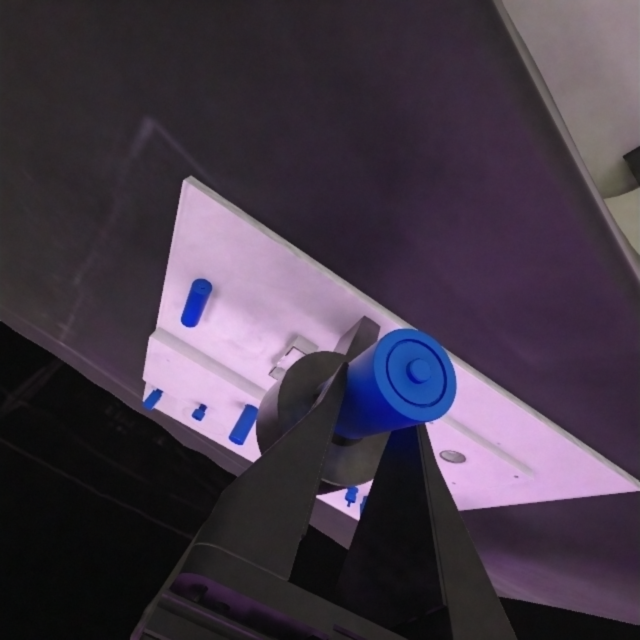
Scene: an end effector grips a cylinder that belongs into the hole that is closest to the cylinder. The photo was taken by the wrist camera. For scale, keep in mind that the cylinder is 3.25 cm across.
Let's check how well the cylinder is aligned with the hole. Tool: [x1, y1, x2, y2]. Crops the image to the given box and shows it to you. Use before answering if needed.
[270, 270, 530, 530]
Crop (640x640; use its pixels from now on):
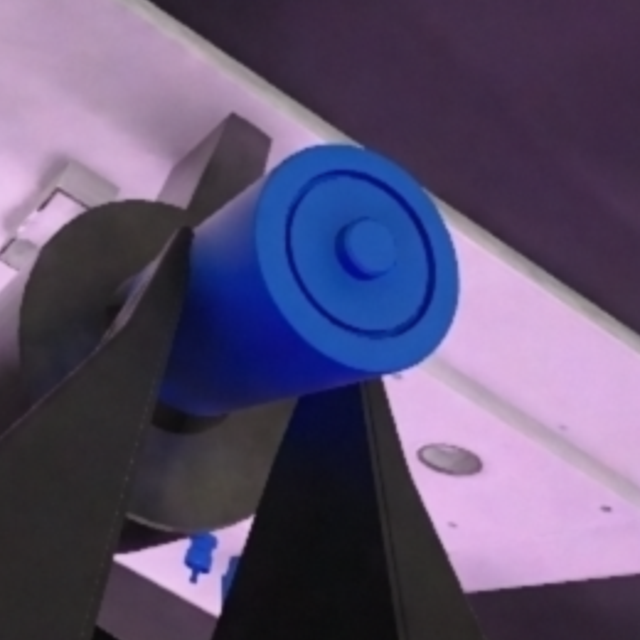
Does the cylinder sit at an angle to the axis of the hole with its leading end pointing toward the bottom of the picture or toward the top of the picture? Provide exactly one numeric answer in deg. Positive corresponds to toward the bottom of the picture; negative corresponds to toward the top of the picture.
-2
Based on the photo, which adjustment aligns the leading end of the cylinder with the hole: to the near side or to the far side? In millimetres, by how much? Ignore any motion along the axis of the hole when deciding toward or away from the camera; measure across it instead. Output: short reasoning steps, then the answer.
Leading end at x=198, y=329, hole at x=175, y=347
Gap along the axis ≈ 7.5 mm
Pushed straight in, it lands at x=179, y=341
Its miss has a component of 6.7 px to the far side
Scale that way ≈ 3.91 px/mm
Offset = 6.7 / 3.91 = 1.7 mm
=> 1.7 mm to the near side
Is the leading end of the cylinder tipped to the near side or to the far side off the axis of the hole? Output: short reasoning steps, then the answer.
Leading end at x=198, y=329
50 mm back along its center line: x=331, y=265
If it were straight, that would be at x=368, y=224
The difference has a component of 47.0 px to the near side
At about 4.3 px/mm, that's 47.0 / 4.3 = 10.9 mm
Its tail end leans asin(10.9 / 50) = 13° that way, so its leading end points to the far side
=> far side
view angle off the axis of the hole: 36°
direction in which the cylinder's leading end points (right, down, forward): [-0.31, 0.41, 0.86]
